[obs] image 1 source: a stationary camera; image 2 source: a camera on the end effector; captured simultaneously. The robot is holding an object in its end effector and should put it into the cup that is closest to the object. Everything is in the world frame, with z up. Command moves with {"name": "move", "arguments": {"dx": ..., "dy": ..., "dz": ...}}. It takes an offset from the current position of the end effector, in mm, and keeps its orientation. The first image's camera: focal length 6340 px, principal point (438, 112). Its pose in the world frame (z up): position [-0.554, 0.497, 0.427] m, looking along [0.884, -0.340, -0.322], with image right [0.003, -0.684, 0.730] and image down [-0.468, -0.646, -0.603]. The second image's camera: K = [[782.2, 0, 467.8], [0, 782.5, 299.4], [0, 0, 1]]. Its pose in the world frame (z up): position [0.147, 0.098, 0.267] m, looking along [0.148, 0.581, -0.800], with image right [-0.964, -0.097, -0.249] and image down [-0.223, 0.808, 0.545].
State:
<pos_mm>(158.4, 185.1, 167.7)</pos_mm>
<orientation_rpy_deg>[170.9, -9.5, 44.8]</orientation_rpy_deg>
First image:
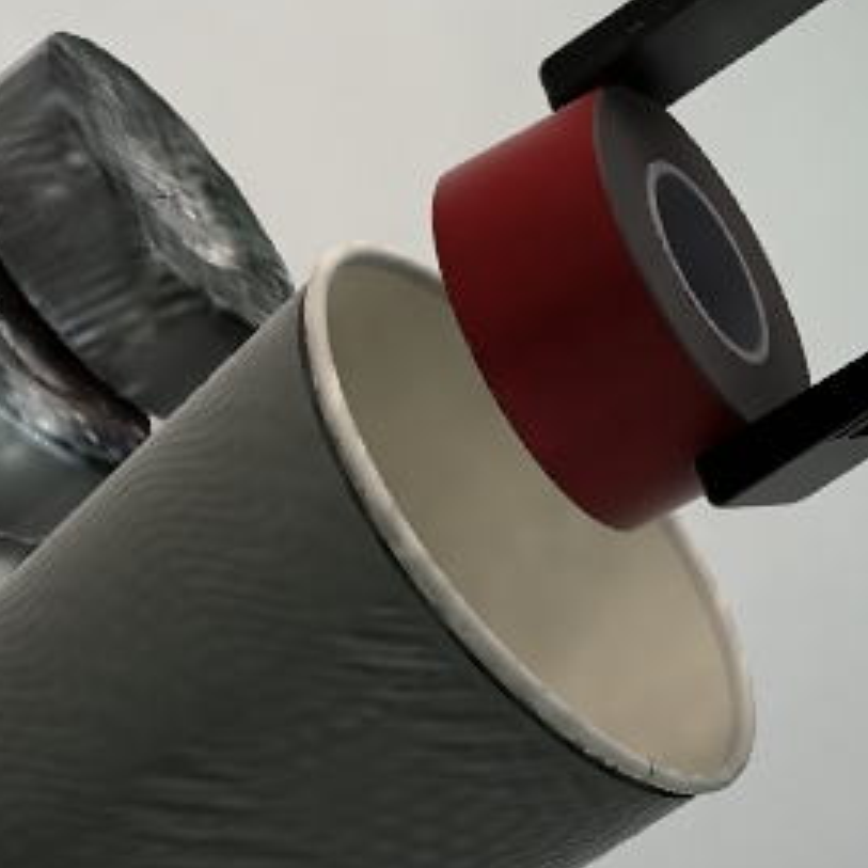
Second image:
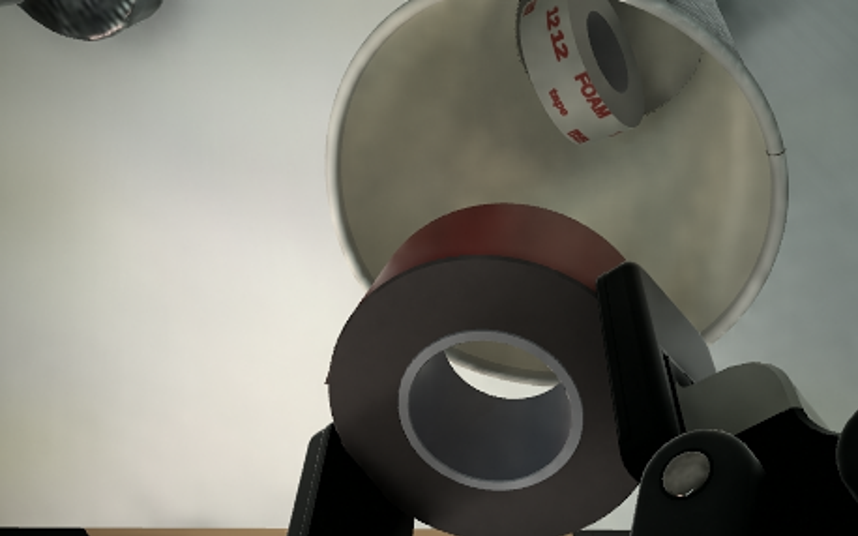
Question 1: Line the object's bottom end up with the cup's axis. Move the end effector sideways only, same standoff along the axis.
{"name": "move", "arguments": {"dx": 0.1, "dy": -17.8, "dz": 0.0}}
